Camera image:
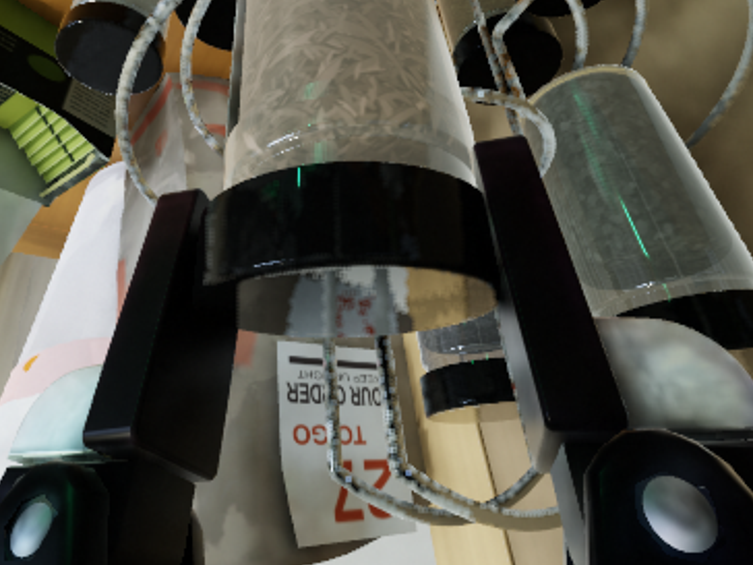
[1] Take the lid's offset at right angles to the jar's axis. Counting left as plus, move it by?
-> -1.7 mm
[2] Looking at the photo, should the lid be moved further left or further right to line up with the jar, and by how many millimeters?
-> Further right, 1.7 mm
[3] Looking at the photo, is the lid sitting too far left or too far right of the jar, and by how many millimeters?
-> Too far left, 1.7 mm
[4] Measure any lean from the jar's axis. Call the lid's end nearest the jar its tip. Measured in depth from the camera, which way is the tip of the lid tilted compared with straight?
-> Toward the camera
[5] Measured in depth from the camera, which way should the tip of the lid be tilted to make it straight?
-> Away from the camera
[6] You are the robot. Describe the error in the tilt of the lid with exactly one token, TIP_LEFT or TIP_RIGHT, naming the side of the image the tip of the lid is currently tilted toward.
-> TIP_RIGHT
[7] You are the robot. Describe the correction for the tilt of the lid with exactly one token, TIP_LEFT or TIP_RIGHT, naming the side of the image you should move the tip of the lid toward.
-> TIP_LEFT
